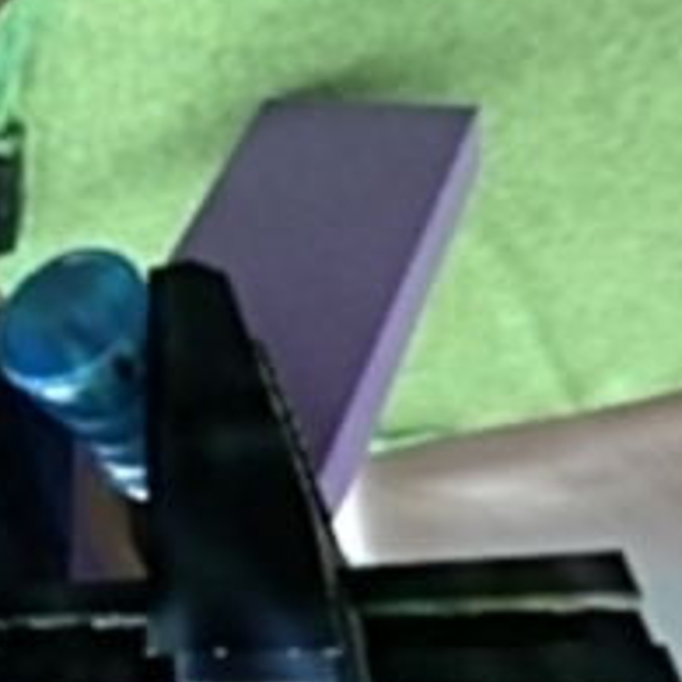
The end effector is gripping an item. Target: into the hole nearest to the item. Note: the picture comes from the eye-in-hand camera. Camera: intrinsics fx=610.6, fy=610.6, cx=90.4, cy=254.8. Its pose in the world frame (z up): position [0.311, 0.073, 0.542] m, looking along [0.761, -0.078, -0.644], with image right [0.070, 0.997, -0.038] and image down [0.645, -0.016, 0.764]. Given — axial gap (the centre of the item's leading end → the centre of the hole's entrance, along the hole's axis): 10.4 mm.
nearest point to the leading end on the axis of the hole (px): (150, 469)
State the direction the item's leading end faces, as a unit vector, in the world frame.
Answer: [0.93, 0.36, 0.07]
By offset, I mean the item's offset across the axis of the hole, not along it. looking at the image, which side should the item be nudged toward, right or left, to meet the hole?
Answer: left
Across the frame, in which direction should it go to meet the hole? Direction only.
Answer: left
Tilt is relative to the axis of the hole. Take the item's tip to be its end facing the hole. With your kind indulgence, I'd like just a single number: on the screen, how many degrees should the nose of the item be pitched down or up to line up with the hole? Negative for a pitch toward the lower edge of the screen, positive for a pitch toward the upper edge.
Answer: +4°
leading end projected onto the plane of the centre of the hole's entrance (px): (178, 454)
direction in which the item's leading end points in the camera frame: [0.42, 0.65, 0.63]
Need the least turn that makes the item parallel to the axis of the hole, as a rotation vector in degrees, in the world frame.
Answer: [-1, 4, 0]
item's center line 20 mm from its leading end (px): (109, 369)
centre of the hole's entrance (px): (171, 490)
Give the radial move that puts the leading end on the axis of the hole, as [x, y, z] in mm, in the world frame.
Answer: [0.6, -1.4, 6.2]
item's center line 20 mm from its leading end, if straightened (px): (109, 377)
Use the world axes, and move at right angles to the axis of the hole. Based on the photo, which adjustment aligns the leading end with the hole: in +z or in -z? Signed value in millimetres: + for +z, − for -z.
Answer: 6.2
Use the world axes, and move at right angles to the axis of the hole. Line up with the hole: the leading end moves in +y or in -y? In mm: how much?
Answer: -y, 1.4 mm
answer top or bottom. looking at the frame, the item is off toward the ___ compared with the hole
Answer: top
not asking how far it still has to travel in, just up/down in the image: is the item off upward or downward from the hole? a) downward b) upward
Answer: b
